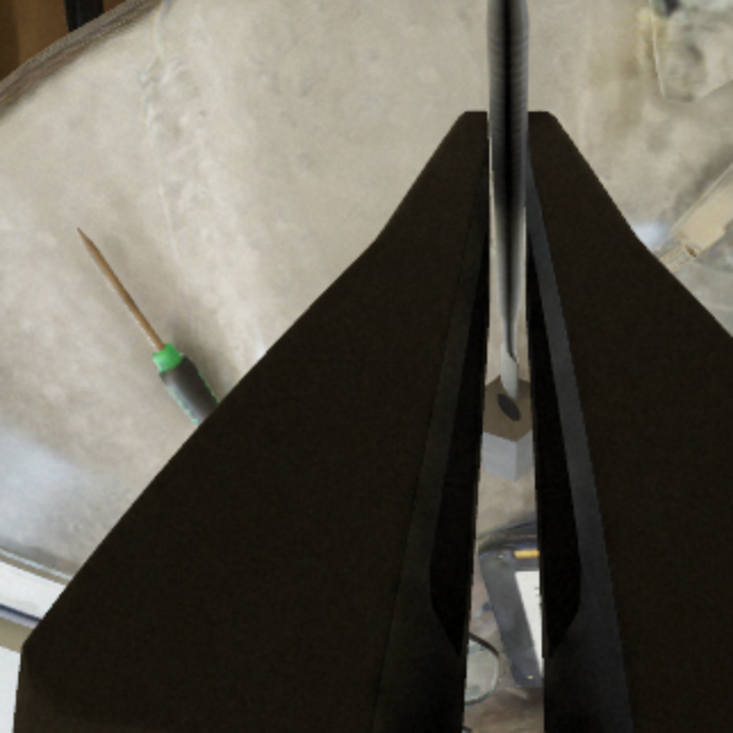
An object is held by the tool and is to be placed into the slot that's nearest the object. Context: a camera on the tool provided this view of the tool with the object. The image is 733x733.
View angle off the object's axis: 17°
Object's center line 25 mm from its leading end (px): (509, 359)
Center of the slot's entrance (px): (508, 407)
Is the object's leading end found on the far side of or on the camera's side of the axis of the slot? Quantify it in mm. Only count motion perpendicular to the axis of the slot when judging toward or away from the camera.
3.6 mm to the far side
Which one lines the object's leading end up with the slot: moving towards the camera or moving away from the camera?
Towards
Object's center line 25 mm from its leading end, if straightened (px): (508, 351)
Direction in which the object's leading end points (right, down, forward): [0.05, 0.20, 0.98]
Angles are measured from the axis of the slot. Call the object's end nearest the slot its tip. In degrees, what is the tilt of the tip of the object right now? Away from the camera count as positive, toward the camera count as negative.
+4°
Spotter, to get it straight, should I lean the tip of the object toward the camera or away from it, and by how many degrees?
Toward the camera, 4°
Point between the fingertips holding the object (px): (507, 148)
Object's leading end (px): (509, 393)
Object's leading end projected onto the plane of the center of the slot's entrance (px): (509, 393)
